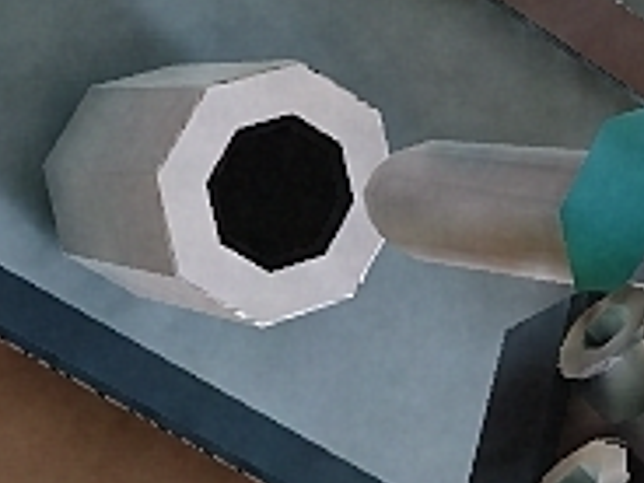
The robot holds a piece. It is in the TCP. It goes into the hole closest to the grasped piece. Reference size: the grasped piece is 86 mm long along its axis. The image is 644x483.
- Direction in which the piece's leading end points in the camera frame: [-0.55, 0.07, 0.83]

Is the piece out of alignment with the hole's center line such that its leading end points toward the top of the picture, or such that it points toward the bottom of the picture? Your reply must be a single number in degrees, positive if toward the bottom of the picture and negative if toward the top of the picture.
0
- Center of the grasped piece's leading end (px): [389, 195]

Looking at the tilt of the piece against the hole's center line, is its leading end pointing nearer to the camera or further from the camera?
Nearer

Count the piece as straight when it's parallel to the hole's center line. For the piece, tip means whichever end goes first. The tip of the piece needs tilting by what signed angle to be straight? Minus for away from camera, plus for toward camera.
-4°

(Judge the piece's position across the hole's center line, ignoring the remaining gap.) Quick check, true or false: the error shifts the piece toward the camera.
False

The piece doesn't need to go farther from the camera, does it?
No, it doesn't.
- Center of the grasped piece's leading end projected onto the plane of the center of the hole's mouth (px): [321, 189]
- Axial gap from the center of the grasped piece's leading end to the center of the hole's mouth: 0.0153 m

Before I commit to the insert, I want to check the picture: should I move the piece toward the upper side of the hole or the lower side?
Move it toward the lower side in the picture.
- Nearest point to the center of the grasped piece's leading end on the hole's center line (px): [347, 199]
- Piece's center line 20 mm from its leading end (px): [512, 209]
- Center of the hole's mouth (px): [281, 192]
